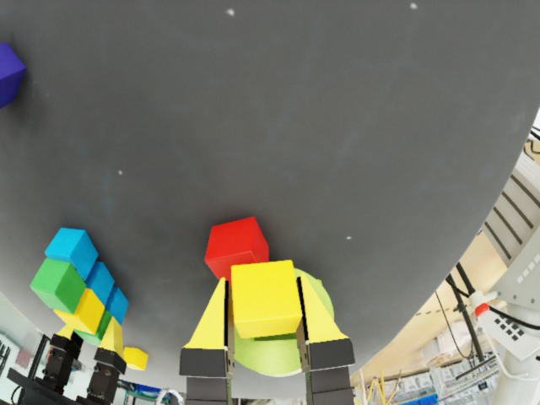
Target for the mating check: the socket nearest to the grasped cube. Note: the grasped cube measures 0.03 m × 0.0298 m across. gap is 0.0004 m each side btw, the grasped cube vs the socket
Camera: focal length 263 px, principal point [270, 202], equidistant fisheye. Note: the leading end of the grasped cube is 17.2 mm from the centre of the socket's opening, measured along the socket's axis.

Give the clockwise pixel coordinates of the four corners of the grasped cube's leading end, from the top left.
[236, 289], [287, 284], [296, 332], [240, 338]
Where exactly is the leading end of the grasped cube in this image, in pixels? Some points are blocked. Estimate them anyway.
[265, 310]
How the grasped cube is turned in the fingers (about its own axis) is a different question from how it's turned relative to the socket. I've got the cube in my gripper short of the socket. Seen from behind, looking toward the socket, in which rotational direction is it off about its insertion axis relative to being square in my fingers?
Counter-clockwise
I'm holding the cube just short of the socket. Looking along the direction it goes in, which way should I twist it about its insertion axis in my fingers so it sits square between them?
Clockwise
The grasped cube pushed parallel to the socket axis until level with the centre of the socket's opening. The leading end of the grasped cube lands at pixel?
[268, 318]
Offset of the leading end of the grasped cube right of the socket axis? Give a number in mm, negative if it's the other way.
-4.2
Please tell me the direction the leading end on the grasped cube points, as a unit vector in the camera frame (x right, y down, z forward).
[-0.01, 0.68, 0.74]
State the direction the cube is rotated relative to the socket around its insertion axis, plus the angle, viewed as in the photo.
counterclockwise, 6°
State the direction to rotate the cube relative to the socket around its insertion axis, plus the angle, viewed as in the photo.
clockwise, 6°
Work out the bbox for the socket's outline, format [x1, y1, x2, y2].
[250, 292, 301, 341]
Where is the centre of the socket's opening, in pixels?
[275, 316]
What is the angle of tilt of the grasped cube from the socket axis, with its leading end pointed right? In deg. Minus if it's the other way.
-7
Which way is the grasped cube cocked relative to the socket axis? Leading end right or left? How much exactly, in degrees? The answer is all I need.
7 deg left
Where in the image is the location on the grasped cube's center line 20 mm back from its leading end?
[265, 297]
